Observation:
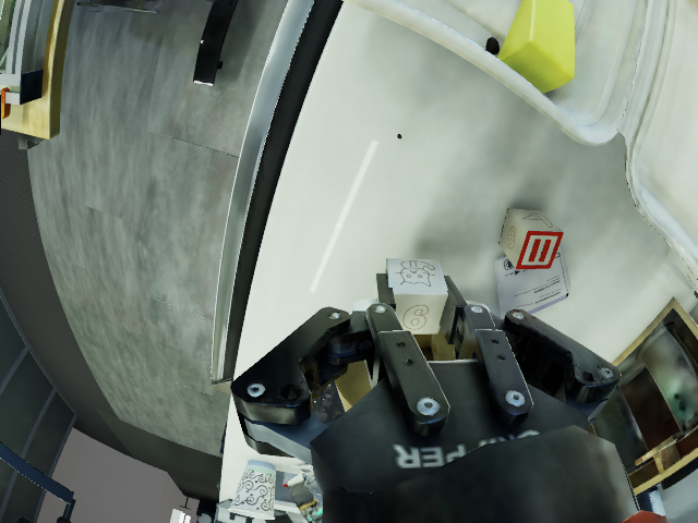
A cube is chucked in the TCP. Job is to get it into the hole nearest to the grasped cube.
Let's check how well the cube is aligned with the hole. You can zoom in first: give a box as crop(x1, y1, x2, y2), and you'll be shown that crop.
crop(320, 270, 510, 460)
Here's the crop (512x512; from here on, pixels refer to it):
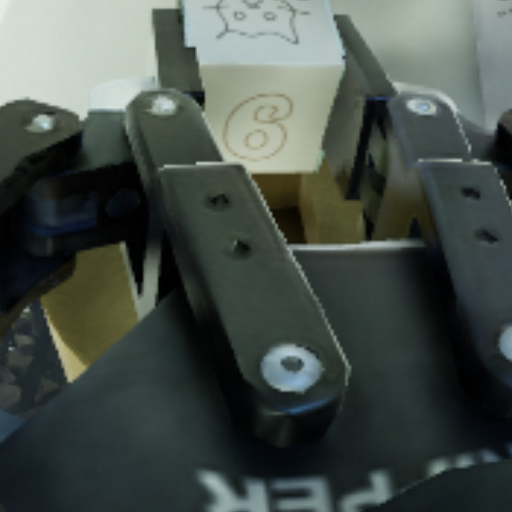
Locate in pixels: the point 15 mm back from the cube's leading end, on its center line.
(249, 69)
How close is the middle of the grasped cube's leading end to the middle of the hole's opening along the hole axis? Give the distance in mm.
23.8 mm
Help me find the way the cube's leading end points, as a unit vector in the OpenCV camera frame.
[0.00, 0.82, 0.58]
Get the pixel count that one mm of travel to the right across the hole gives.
4.4
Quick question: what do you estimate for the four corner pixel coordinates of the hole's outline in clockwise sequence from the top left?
(165, 176), (302, 160), (327, 275), (173, 293)
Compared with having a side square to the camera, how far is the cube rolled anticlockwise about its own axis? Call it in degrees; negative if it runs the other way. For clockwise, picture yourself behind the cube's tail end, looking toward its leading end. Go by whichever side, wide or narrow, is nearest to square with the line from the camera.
+13
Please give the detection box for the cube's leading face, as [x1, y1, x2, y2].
[169, 73, 318, 173]
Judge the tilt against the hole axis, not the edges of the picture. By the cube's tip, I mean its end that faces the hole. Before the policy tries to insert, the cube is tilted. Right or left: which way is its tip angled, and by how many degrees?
Left, 8 degrees
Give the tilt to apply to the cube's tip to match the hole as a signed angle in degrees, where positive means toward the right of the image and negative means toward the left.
+8°
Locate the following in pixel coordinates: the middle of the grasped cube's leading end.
(240, 121)
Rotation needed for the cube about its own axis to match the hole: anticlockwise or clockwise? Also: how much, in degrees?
2° anticlockwise
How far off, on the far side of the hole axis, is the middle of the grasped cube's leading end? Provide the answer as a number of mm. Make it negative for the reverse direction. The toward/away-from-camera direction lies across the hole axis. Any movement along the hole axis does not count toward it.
+9.7
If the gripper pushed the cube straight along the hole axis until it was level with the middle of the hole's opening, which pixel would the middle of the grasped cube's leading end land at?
(241, 191)
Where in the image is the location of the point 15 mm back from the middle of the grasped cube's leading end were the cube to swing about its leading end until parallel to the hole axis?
(239, 70)
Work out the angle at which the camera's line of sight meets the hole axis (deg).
37
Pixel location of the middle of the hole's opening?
(242, 224)
